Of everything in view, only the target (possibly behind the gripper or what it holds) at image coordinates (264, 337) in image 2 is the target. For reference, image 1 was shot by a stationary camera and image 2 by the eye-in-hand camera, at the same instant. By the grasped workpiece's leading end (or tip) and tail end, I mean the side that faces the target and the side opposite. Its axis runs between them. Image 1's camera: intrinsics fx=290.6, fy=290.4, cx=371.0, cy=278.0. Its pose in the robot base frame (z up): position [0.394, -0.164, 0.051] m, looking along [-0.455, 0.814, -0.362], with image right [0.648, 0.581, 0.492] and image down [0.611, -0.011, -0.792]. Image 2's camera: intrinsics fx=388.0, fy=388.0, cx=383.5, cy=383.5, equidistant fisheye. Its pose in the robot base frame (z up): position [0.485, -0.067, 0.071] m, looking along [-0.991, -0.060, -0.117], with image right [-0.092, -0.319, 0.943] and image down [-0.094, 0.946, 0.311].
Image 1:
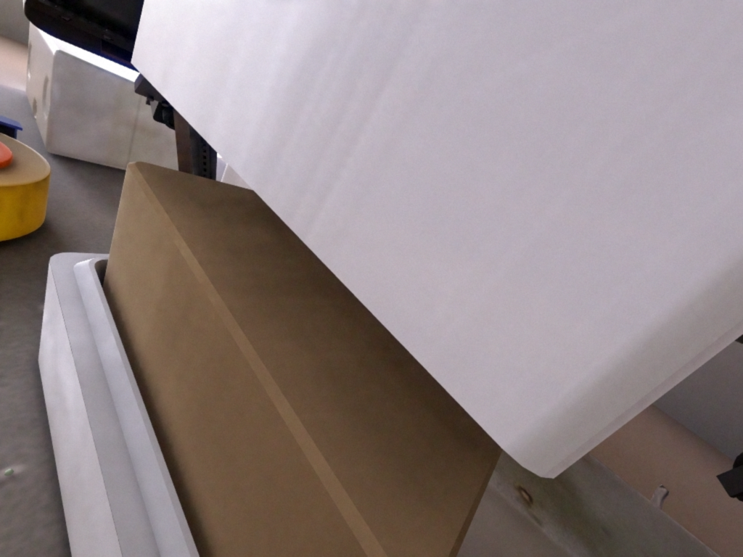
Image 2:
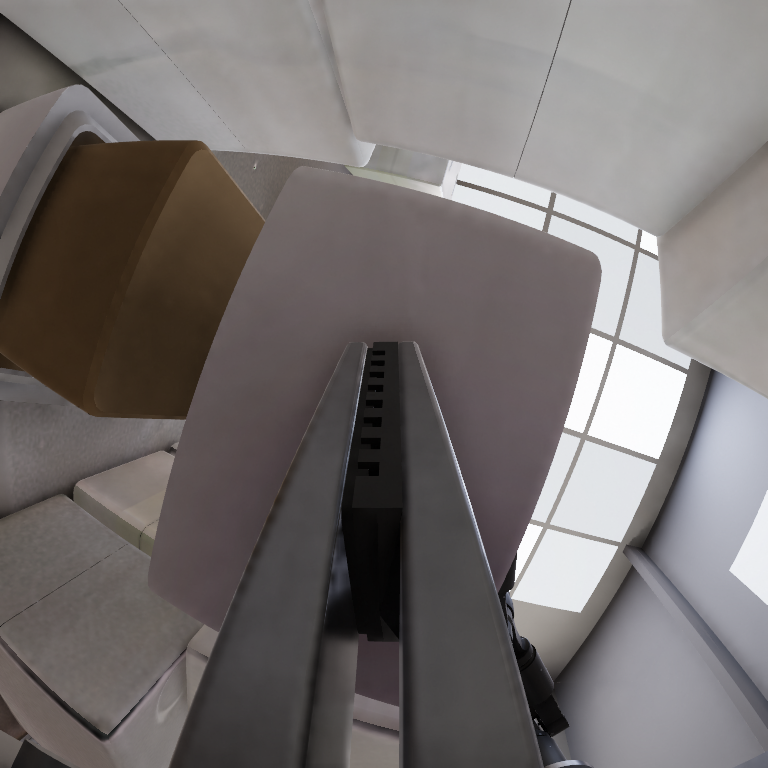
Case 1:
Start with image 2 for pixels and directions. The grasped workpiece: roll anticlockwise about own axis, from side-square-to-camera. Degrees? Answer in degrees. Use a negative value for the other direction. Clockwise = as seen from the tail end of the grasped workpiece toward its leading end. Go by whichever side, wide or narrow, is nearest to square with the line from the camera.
3

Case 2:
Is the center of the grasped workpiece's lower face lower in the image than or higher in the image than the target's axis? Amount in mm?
lower, 21.5 mm

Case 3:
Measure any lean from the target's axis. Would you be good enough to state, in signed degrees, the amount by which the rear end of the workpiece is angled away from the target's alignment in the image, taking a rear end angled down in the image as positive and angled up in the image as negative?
+2°

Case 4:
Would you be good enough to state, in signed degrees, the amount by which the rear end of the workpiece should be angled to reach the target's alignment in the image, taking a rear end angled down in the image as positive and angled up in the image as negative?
-2°

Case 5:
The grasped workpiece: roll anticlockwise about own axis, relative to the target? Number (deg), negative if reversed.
0

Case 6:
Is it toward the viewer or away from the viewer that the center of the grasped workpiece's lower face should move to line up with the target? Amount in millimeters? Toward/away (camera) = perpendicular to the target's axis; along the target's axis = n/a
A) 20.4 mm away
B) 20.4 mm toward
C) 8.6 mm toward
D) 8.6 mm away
B

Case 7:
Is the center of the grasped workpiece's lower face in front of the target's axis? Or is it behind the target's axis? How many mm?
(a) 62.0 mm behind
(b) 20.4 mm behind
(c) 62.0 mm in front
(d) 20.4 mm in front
b

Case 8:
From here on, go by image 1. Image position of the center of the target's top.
(306, 279)

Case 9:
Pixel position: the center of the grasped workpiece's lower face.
(344, 199)

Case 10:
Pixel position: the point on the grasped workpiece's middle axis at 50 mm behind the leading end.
(401, 94)

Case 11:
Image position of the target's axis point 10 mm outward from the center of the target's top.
(316, 260)

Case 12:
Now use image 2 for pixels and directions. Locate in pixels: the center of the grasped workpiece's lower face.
(322, 405)

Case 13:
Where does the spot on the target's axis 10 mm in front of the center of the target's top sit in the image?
(283, 343)

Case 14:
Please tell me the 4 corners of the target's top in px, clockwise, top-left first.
(201, 134), (336, 310), (297, 421), (84, 416)

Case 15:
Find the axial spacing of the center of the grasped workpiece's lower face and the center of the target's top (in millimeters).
31.7 mm

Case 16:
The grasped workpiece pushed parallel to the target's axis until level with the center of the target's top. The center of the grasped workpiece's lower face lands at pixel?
(266, 384)

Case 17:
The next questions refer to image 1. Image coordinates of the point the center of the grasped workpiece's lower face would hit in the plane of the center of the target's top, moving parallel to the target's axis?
(316, 254)

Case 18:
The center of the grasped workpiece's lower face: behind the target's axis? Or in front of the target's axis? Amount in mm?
behind, 29.7 mm

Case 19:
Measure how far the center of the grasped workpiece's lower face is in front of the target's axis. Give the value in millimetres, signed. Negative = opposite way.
-29.7
